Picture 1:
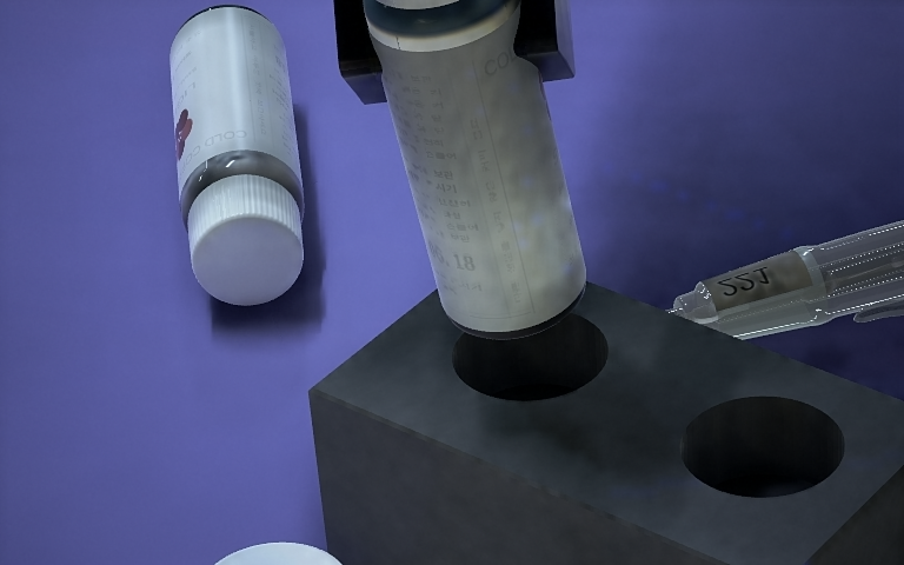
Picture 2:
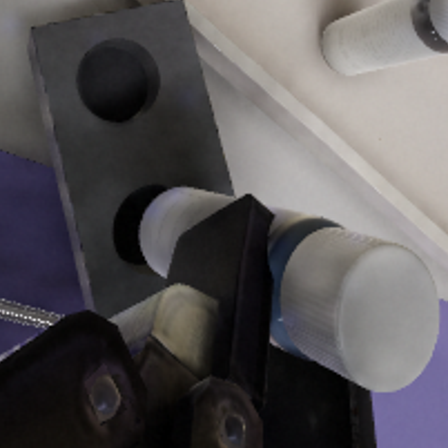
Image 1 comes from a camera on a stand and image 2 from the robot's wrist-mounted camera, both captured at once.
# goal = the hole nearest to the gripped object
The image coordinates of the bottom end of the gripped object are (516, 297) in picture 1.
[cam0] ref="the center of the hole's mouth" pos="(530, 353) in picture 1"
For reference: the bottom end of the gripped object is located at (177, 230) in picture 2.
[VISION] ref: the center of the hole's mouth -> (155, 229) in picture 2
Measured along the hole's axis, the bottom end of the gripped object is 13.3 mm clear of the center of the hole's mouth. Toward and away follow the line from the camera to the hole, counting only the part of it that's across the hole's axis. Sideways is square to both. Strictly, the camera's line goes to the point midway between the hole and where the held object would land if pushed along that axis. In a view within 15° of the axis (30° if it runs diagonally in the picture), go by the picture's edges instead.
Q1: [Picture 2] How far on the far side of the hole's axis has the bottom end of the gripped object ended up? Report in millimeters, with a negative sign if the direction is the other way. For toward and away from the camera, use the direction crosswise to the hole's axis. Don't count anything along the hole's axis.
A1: +2
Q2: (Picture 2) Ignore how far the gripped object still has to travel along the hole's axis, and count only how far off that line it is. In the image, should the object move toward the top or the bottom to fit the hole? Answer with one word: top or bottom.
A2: bottom
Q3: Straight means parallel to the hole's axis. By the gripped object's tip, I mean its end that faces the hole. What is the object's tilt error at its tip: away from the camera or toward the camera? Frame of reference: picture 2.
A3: The tip is off by 8° toward the camera.
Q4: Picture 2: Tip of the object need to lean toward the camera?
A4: No
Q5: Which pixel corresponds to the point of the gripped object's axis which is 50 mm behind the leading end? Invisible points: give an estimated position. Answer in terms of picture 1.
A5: (453, 45)
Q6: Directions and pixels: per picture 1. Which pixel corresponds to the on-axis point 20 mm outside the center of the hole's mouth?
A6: (522, 253)
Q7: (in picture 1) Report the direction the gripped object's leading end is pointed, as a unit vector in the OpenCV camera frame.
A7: [0.20, 0.77, 0.61]
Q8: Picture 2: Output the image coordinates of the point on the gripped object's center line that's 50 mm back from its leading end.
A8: (283, 273)
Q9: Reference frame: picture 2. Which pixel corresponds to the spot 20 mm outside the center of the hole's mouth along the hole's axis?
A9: (174, 239)
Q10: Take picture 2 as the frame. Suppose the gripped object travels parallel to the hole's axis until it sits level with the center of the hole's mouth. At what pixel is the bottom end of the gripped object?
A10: (164, 224)
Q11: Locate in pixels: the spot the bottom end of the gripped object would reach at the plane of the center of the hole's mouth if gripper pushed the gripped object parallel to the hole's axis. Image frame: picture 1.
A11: (521, 363)
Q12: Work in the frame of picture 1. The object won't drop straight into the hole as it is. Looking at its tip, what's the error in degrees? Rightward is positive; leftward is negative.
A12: +8°
